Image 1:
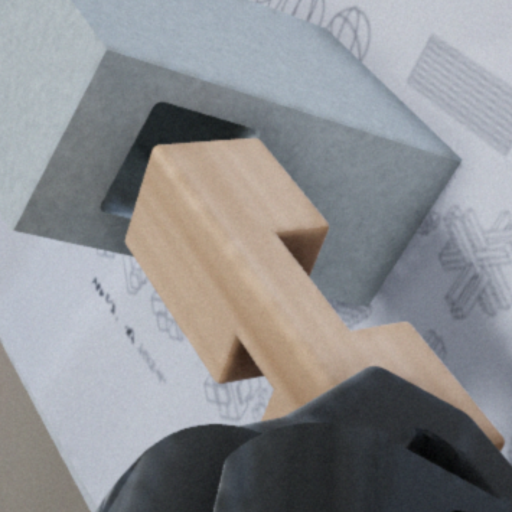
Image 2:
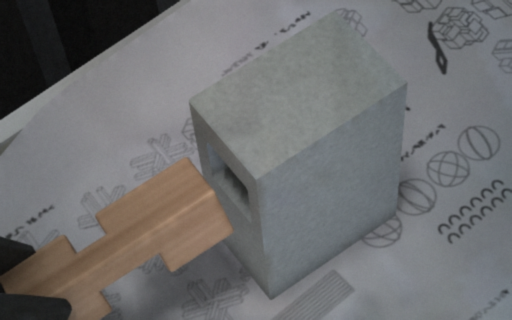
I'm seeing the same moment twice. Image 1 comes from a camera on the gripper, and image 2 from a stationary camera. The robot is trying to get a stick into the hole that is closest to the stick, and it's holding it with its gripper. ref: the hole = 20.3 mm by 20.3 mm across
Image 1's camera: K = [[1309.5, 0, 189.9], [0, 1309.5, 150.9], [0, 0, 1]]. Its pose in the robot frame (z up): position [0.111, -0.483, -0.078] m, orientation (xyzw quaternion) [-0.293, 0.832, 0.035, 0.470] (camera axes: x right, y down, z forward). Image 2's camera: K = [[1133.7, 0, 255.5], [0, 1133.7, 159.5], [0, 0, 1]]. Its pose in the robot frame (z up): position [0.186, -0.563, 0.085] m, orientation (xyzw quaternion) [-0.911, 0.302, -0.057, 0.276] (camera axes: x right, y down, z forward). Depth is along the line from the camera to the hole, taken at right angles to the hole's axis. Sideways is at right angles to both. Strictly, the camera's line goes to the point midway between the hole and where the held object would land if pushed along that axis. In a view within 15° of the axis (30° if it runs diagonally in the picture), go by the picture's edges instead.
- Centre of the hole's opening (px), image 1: (180, 170)
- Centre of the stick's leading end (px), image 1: (190, 188)
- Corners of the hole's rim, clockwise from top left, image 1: (157, 99), (262, 131), (202, 235), (97, 210)
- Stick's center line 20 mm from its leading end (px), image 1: (253, 275)
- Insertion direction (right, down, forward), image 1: [-0.39, -0.52, 0.76]
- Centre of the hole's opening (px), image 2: (229, 183)
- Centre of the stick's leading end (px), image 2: (211, 193)
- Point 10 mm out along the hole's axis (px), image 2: (200, 201)
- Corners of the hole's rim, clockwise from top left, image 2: (205, 140), (247, 189), (252, 225), (212, 177)
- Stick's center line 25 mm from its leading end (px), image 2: (135, 241)
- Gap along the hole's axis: 6 mm
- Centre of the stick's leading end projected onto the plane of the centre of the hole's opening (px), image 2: (229, 181)
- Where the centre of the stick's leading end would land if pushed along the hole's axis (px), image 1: (173, 165)

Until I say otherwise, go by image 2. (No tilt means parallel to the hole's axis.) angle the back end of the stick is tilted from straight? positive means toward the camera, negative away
-7°

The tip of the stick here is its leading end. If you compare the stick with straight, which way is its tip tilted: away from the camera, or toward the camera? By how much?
Toward the camera, 7 degrees

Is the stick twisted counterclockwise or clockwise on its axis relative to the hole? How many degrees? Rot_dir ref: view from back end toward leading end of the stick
16 deg counterclockwise

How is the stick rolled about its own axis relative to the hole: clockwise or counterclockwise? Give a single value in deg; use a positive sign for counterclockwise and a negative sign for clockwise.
+16

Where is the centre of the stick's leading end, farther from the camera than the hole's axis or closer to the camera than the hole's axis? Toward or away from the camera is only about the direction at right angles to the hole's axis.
Closer

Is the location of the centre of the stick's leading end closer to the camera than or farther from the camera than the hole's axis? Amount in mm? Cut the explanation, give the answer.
2 mm closer

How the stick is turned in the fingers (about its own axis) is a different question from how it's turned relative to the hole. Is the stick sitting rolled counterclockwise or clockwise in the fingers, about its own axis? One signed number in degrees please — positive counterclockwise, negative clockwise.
+15
